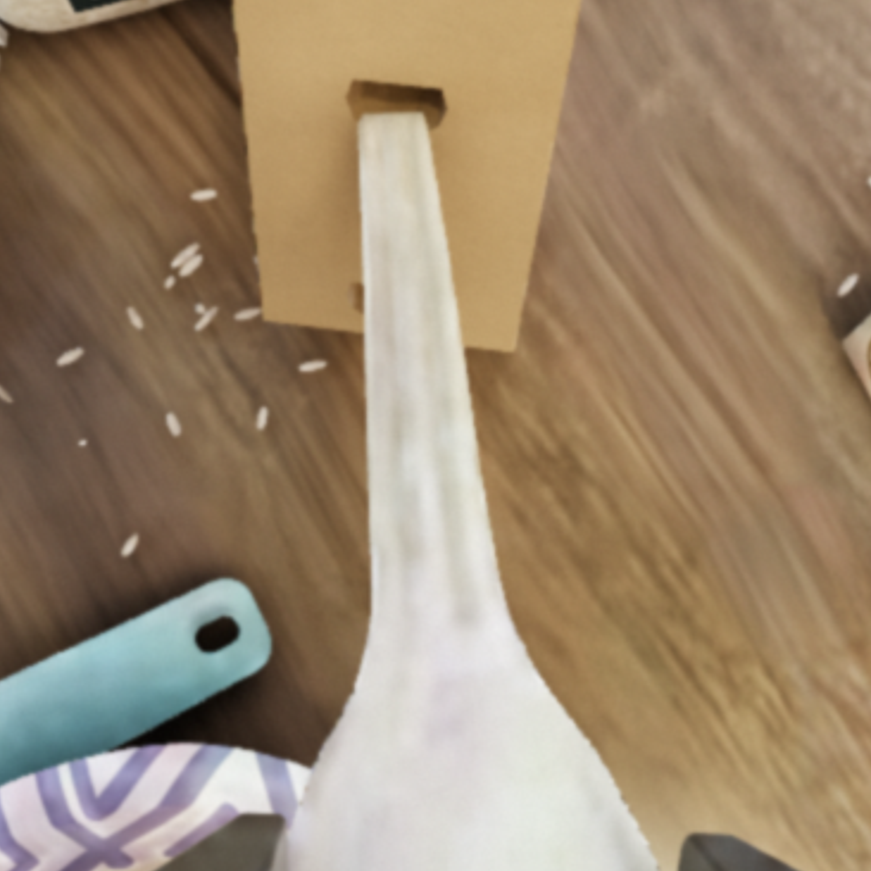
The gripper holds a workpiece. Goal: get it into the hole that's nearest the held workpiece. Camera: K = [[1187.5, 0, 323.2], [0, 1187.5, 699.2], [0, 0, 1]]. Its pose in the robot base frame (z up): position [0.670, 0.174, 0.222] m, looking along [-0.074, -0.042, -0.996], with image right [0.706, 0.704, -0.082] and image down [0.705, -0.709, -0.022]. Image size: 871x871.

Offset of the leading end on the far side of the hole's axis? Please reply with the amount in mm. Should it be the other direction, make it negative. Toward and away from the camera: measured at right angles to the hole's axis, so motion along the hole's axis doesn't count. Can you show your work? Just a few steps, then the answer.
Leading end at (392, 123), hole at (396, 110)
Gap along the axis ≈ 2.9 mm
Pushed straight in, it lands at (395, 109)
Its miss has a component of 0.3 px closer to the camera
Scale that way ≈ 5.68 px/mm
Offset = 0.3 / 5.68 = 0.1 mm
=> -0.1
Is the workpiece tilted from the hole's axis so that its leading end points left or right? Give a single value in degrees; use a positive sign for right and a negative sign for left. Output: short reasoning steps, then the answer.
Leading end at (392, 123)
50 mm back along its center line: (416, 360)
If it were straight, that would be at (333, 391)
The difference has a component of 72.3 px right
At about 7.7 px/mm, that's 72.3 / 7.7 = 9.4 mm
Its rear end leans asin(9.4 / 50) = 11° that way, so its leading end points left
=> -11
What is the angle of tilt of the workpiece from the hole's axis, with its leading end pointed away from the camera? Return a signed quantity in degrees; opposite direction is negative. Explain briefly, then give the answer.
Leading end at (392, 123)
50 mm back along its center line: (416, 360)
If it were straight, that would be at (333, 391)
The difference has a component of 39.3 px closer to the camera
At about 4.99 px/mm, that's 39.3 / 4.99 = 7.9 mm
Its rear end leans asin(7.9 / 50) = 9° that way, so its leading end points farther from the camera
=> 9
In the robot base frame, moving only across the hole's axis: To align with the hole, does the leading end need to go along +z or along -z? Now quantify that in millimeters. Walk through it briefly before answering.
Move right ≈ 0.2 mm, along [0.83, 0.53, -0.13]
Move farther from the camera ≈ 0.1 mm, along [0.11, -0.39, -0.91]
z: 0.2 × -0.13 + 0.1 × -0.91 = -0.1 mm
=> -z, 0.1 mm
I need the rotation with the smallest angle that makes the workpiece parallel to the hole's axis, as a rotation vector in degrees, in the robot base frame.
[9, 1, -11]
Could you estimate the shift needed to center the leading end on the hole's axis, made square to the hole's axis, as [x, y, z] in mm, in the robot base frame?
[0.1, 0.1, -0.1]
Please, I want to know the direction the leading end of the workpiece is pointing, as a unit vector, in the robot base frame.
[-0.66, 0.56, -0.49]
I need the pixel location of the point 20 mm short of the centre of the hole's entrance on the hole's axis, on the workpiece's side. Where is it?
(374, 208)
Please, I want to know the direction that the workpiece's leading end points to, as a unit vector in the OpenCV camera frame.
[-0.03, -0.85, 0.52]
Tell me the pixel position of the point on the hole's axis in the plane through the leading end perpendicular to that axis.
(393, 123)
